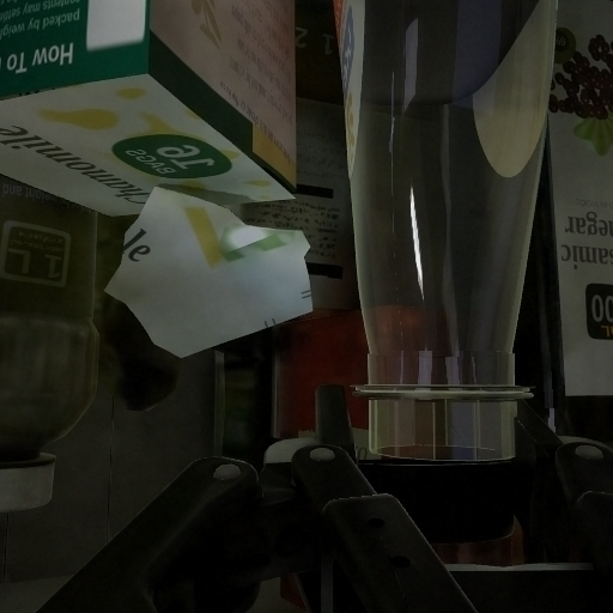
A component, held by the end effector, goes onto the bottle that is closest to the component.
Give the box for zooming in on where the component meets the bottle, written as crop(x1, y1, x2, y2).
crop(230, 273, 570, 613)
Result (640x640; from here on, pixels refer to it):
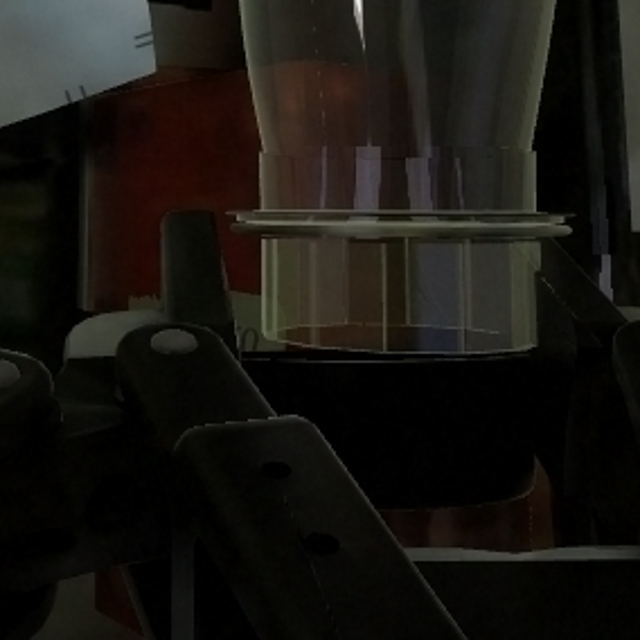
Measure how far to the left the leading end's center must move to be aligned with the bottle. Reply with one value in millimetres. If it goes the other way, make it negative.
-4.0
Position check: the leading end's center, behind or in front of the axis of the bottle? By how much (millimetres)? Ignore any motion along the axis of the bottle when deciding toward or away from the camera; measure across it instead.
Unclear from this view: probably between 3.0 mm in front and 9.0 mm behind. A closer look or another angle would help.
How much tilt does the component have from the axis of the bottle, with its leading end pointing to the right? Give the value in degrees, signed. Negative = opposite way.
-2
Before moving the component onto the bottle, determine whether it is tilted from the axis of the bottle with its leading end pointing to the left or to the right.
Left
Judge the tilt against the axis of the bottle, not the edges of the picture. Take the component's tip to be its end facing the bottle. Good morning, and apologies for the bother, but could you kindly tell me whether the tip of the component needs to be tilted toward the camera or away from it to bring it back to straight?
Toward
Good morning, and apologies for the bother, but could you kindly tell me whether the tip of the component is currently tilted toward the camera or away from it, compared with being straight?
Away
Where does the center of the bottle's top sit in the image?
[397, 337]
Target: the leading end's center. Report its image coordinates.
[364, 353]
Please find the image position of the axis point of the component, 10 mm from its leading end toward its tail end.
[368, 435]
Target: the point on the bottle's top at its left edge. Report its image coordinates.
[260, 333]
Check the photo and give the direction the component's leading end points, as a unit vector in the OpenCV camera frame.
[-0.01, -0.98, 0.20]
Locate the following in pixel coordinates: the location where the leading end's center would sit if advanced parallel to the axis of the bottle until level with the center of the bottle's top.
[364, 336]
